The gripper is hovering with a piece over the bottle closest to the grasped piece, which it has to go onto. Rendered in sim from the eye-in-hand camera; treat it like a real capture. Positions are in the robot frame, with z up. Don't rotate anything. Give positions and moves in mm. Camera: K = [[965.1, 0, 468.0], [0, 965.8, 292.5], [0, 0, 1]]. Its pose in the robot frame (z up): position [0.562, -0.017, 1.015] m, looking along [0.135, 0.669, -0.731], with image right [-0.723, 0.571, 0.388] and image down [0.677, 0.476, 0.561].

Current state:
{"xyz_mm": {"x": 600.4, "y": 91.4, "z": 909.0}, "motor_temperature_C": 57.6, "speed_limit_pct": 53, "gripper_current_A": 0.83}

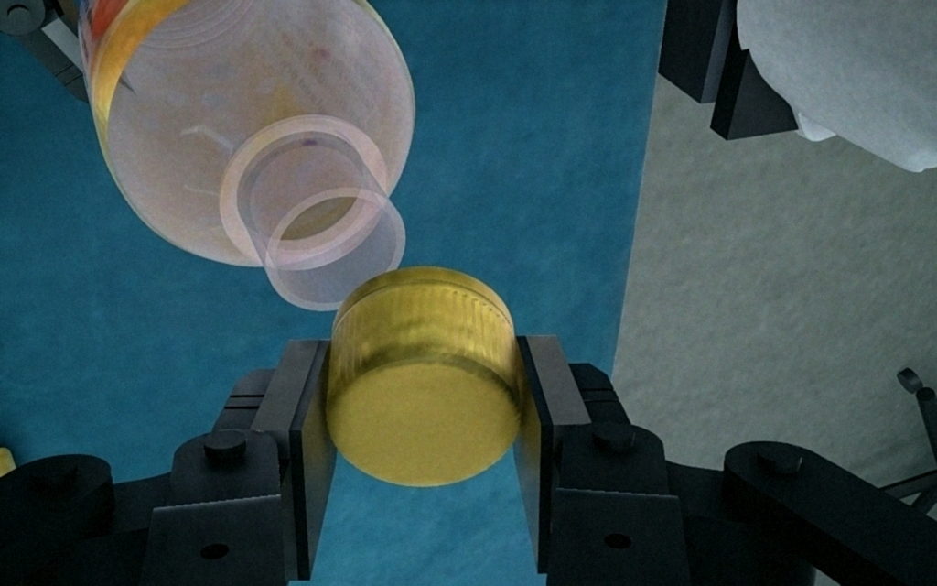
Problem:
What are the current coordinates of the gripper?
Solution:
{"x": 600.4, "y": 91.4, "z": 909.0}
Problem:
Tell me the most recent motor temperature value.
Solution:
57.6 C
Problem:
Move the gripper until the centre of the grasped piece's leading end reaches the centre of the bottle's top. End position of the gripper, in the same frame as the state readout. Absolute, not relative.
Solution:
{"x": 602.0, "y": 79.3, "z": 890.8}
